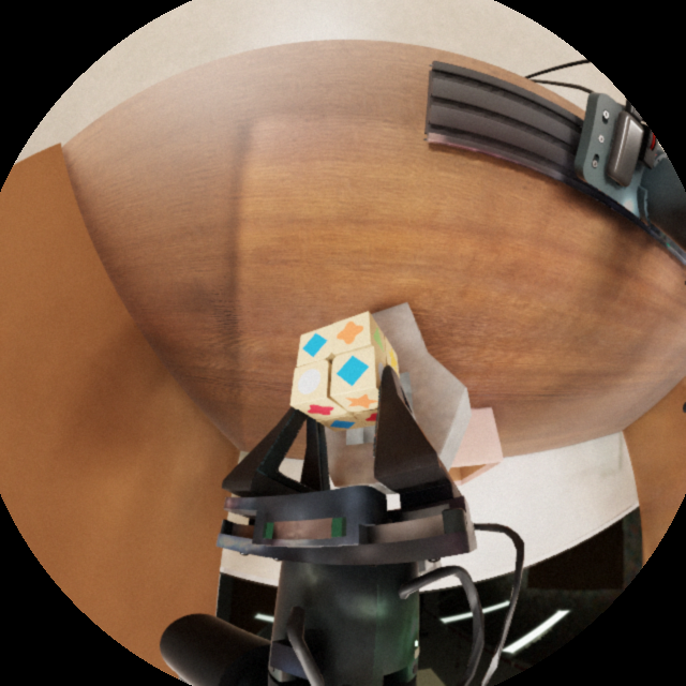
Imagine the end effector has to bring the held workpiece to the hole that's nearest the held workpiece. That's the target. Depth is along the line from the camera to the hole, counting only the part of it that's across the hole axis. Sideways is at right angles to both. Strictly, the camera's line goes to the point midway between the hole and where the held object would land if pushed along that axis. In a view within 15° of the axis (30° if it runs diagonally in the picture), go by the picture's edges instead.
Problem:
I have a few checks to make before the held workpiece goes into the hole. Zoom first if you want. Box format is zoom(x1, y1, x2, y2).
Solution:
zoom(290, 320, 460, 490)
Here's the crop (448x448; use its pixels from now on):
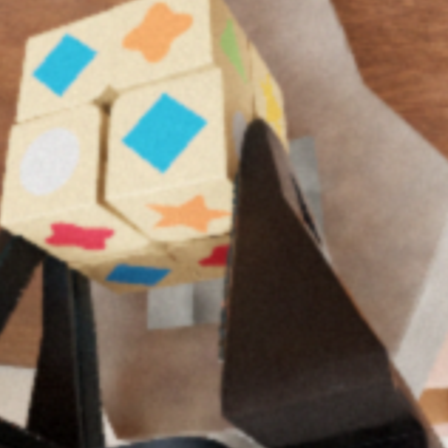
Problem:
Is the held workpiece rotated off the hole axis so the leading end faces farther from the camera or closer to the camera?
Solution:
Farther
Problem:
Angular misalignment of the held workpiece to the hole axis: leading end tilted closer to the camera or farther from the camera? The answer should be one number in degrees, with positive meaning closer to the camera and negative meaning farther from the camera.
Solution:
-4.4
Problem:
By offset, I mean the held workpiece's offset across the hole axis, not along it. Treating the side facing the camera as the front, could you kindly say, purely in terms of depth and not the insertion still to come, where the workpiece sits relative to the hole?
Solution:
Behind it
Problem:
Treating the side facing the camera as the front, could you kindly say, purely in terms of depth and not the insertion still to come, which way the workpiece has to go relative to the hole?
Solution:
Toward the front
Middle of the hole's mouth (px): (232, 231)
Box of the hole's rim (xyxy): [145, 133, 329, 330]
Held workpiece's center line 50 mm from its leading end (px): (104, 96)
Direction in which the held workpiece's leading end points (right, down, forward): [0.47, 0.54, 0.70]
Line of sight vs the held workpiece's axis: 34.1°
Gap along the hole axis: 19.9 mm
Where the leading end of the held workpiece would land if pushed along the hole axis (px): (230, 225)
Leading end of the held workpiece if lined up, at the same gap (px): (204, 199)
